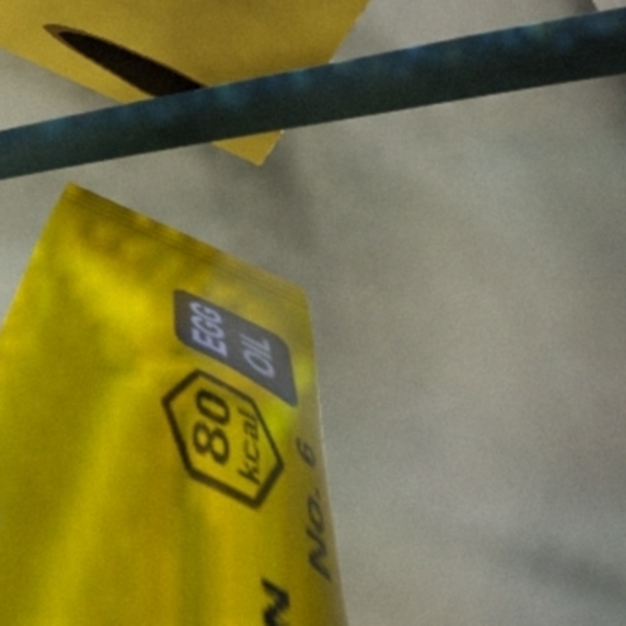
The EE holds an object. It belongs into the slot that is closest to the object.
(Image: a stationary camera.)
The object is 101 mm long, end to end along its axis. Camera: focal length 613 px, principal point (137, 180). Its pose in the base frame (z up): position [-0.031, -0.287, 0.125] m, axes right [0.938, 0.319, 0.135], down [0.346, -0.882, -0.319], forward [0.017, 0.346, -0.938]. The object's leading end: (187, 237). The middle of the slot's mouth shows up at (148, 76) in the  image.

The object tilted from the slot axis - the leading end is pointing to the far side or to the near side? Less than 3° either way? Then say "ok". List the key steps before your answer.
Leading end at (187, 237)
30 mm back along its center line: (154, 458)
If it were straight, that would be at (135, 501)
The difference has a component of 39.9 px to the near side
At about 7.51 px/mm, that's 39.9 / 7.51 = 5.3 mm
Its tail end leans asin(5.3 / 30) = 10° that way, so its leading end points to the far side
So: far side
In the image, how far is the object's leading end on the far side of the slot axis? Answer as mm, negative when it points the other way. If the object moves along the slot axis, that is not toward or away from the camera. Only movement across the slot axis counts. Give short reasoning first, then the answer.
Leading end at (187, 237), slot at (148, 76)
Gap along the axis ≈ 32.6 mm
Pushed straight in, it lands at (215, 102)
Its miss has a component of 5.6 px to the far side
Scale that way ≈ 5.83 px/mm
Offset = 5.6 / 5.83 = 1.0 mm
So: 1.0
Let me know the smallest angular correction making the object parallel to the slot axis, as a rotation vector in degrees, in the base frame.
[10, 0, 1]
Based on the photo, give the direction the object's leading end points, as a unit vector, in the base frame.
[0.01, 0.73, -0.68]
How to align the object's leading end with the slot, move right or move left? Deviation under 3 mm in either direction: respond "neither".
left
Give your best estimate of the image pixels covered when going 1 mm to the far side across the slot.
5.9
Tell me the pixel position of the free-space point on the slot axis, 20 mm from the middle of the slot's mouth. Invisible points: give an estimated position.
(120, 143)
